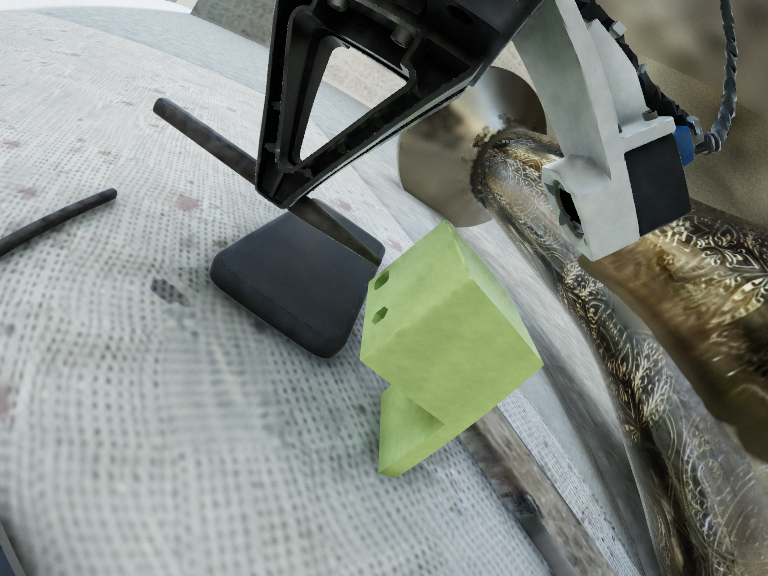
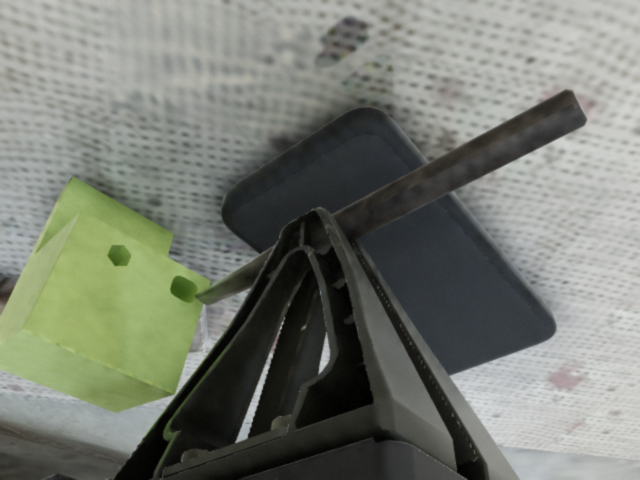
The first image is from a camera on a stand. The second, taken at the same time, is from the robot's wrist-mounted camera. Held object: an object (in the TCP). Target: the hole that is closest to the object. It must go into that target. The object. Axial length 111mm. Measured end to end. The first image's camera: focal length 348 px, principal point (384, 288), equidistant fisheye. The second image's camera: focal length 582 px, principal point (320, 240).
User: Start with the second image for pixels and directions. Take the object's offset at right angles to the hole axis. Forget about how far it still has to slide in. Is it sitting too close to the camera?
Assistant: No

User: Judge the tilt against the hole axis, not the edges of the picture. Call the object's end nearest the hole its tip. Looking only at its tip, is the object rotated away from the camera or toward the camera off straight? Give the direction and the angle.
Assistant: Toward the camera, 13.8°

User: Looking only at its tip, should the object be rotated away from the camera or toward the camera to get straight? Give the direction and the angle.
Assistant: Away from the camera, 13.8°

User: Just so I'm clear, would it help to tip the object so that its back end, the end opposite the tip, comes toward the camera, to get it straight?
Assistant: Yes

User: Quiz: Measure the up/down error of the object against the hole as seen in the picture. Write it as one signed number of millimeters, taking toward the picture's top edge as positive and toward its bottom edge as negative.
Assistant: -5.3 mm

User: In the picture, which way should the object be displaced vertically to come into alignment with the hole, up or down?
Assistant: Up
